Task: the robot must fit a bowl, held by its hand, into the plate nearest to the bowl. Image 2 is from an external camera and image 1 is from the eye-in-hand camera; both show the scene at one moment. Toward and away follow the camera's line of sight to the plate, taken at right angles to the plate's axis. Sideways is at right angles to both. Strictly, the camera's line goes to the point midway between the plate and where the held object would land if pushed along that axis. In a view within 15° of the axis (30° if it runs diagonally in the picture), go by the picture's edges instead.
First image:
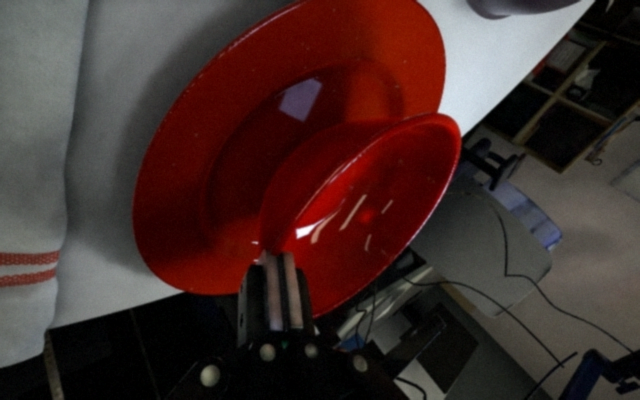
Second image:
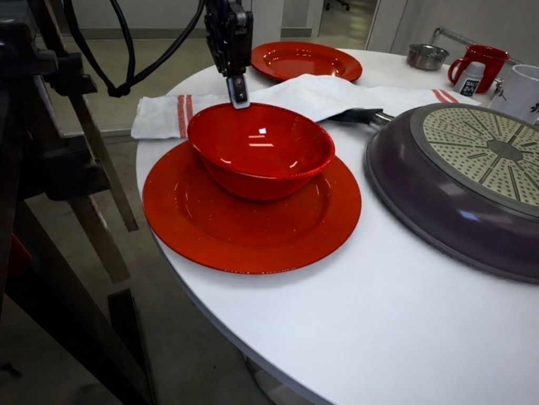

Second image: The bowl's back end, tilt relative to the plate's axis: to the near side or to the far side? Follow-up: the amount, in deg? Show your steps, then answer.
If it were straight, the bowl would be seen about 52° from end-on
It's seen about 54° from end-on
Its back end leans 54 - 52 = 2° to the far side, so its leading end points to the near side
So: far side, 2 deg

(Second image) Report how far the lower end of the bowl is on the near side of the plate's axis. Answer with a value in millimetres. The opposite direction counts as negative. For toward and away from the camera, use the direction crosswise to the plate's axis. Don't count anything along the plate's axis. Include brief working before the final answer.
The second image: leading end at (256, 174), plate at (253, 182)
The first image: leading end at (320, 186), plate at (320, 187)
Let g be the gap along the axis, d the offset away from the second image's camera, and s the offset to the right in the second image
s ≈ 2.5 mm
In the second image it looks 9.9 mm out along the axis: 0.77 g + 0.64 d = 9.9
In the first image it looks -0.8 mm out along the axis: 0.87 g - 0.49 d - 0.12 s = -0.8
Solving: g = 4.9 mm, d = 9.6 mm
So: -9.6
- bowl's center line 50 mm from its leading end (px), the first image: (367, 229)
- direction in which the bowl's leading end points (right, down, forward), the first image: [-0.61, -0.59, 0.53]
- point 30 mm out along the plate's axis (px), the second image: (255, 162)
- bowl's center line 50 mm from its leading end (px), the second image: (262, 138)
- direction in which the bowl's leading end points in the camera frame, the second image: [-0.16, 0.75, 0.65]
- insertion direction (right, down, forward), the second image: [-0.08, 0.72, 0.69]
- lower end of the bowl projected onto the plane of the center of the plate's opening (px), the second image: (256, 177)
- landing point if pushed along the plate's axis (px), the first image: (316, 182)

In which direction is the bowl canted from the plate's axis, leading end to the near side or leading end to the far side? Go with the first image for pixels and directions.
far side

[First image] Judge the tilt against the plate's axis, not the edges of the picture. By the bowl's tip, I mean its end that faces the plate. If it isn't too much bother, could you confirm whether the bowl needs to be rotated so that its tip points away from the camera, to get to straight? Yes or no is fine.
No
